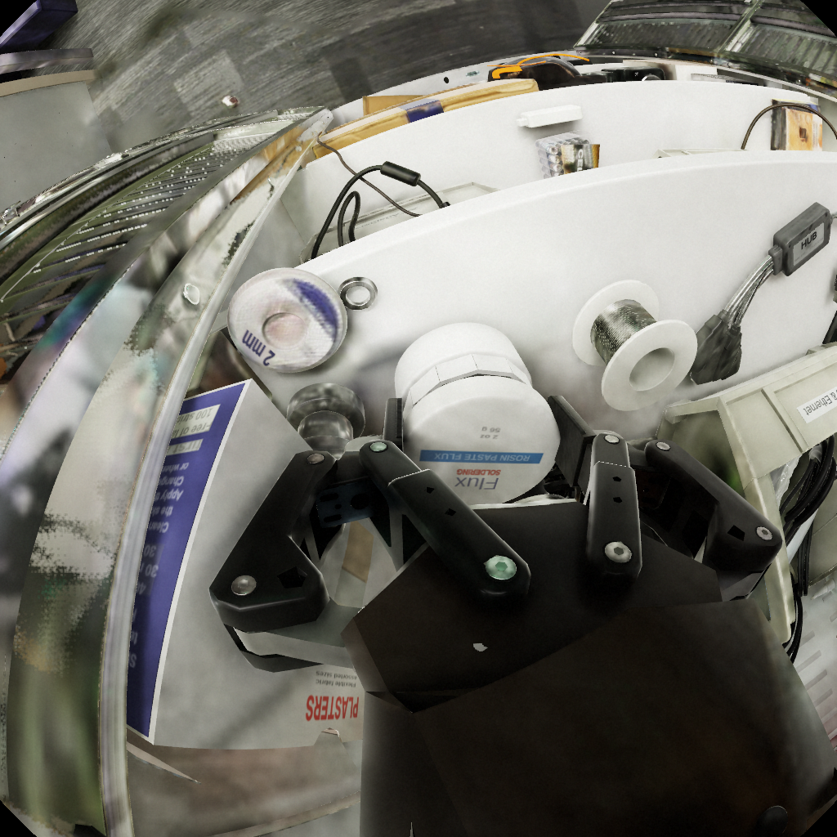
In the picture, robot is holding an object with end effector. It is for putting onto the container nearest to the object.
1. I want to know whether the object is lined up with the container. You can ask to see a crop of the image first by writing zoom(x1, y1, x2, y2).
zoom(310, 290, 590, 570)
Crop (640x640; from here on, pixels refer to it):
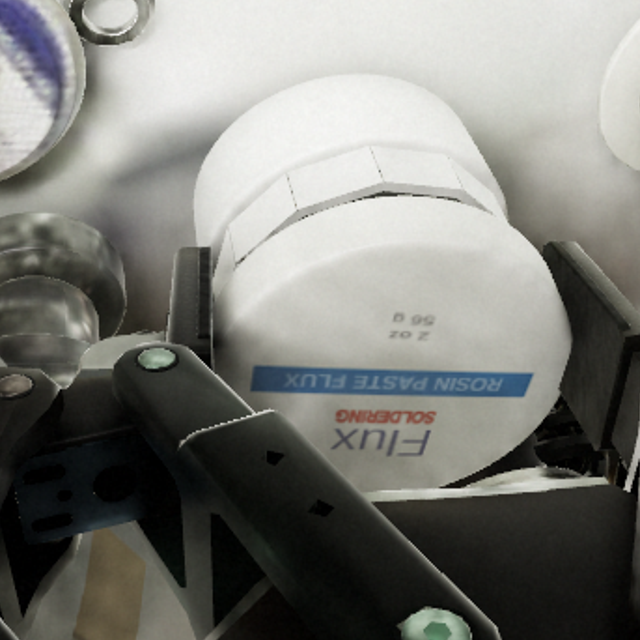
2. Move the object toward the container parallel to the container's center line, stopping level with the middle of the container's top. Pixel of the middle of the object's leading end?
(371, 299)
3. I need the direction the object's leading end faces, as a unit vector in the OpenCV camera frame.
[-0.04, -0.65, 0.76]
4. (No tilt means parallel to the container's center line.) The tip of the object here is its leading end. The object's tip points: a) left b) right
b
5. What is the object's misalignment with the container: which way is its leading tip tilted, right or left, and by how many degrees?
Right, 4 degrees
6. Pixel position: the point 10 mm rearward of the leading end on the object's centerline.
(392, 379)
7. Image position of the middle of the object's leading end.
(383, 339)
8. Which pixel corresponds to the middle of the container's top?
(372, 299)
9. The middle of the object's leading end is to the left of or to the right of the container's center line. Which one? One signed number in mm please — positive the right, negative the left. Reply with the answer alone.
-0.3
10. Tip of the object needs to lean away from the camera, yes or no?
No
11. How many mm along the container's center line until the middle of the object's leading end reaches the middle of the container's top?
9.5 mm
